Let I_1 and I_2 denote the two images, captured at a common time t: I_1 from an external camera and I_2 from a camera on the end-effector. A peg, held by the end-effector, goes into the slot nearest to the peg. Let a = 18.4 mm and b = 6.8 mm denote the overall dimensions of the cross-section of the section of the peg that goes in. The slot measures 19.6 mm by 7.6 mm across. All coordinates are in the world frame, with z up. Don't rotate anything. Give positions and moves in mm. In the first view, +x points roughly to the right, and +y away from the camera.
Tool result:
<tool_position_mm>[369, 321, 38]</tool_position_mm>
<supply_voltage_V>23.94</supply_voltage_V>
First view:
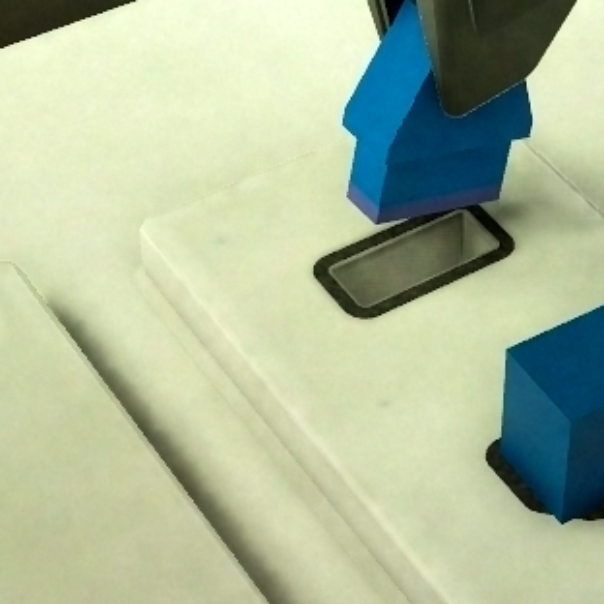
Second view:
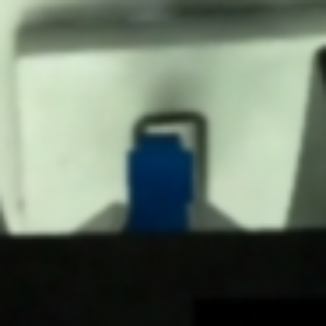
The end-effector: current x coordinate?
369 mm
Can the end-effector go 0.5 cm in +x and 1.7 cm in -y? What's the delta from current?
[5, -17, 0]
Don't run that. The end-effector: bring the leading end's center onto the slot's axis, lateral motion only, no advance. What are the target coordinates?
[368, 317, 38]
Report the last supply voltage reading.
23.94 V
